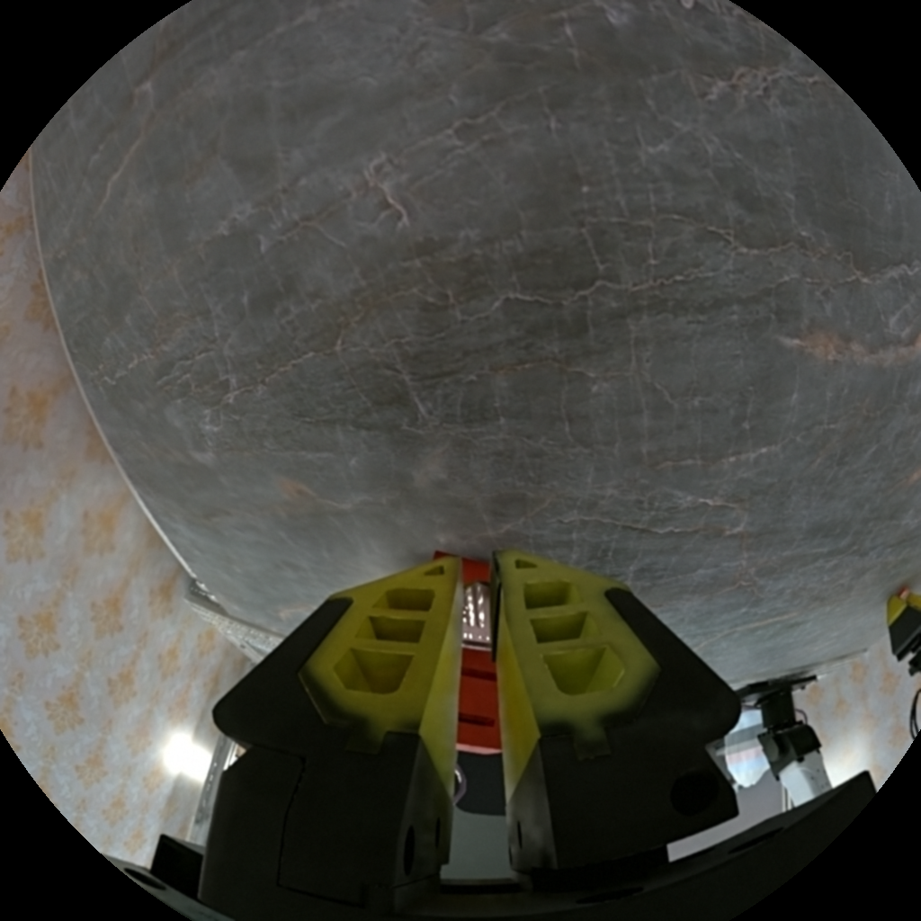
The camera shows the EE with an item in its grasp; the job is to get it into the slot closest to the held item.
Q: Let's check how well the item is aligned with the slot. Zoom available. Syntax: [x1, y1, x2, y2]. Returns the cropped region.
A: [320, 520, 570, 770]
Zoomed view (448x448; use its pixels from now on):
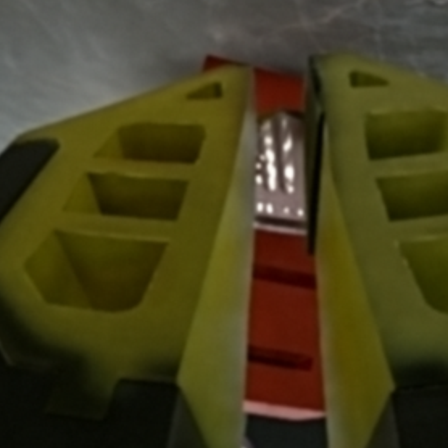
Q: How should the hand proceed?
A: Tilt the item's back end 15 degrees right and 2 degrees down in the image, pivoting on its leading end. Move the item 2 mm right and 4 mm down in the image. Then push it straight in.
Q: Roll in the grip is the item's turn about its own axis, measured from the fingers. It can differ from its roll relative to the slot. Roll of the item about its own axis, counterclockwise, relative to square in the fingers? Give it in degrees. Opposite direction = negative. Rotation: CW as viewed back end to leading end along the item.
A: -10
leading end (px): [287, 228]
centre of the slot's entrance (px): [269, 273]
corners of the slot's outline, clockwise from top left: [214, 253], [324, 276], [322, 291], [211, 268]
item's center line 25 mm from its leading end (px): [284, 182]
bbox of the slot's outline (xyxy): [211, 253, 324, 291]
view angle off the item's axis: 20 degrees
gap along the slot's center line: 25 mm
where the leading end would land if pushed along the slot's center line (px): [261, 257]
